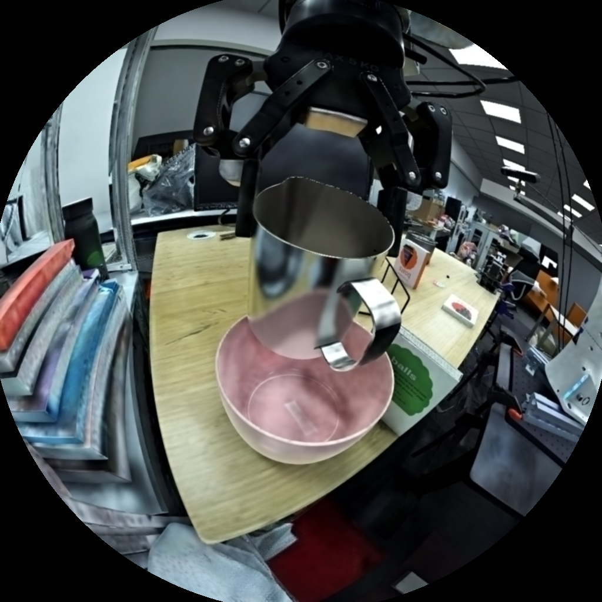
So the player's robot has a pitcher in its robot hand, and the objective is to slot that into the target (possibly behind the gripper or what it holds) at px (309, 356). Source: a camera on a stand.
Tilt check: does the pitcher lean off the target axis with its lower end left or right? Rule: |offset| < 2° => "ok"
Left
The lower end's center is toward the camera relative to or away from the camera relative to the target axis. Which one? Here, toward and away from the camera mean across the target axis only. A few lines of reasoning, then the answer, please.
Lower end at (299, 310), target at (309, 356)
Gap along the axis ≈ 14.8 mm
Pushed straight in, it lands at (296, 325)
Its miss has a component of 27.7 px away from the camera
Scale that way ≈ 0.94 px/mm
Offset = 27.7 / 0.94 = 29.5 mm
=> Away
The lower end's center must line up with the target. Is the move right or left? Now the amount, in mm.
13.5 mm right
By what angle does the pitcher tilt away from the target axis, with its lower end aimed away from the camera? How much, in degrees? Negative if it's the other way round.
18
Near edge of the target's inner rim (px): (294, 441)
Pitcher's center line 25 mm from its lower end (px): (305, 289)
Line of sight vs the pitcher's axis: 35°
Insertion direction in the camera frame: [-0.14, 0.82, 0.55]
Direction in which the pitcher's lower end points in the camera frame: [-0.16, 0.59, 0.79]
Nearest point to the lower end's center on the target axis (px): (312, 341)
